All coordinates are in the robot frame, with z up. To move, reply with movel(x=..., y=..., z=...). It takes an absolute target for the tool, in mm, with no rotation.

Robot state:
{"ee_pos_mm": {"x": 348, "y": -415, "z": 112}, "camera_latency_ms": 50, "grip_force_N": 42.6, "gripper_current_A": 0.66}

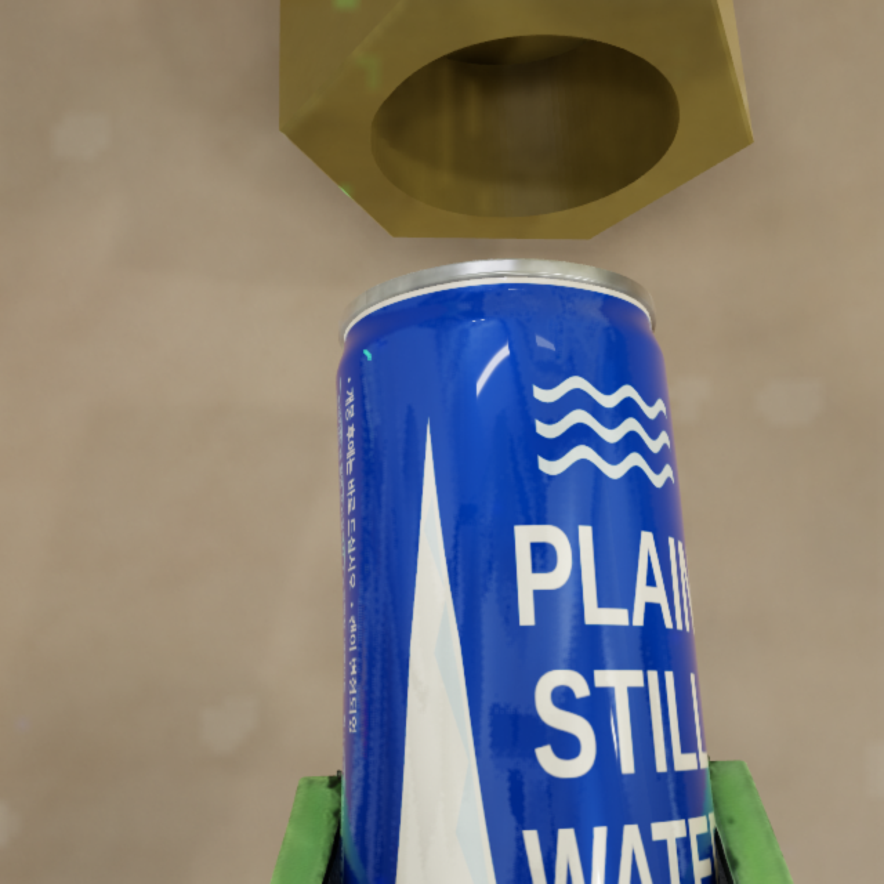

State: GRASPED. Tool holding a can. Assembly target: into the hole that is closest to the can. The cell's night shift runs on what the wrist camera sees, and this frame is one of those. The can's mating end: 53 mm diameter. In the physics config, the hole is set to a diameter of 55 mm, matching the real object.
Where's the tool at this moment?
{"x": 348, "y": -415, "z": 112}
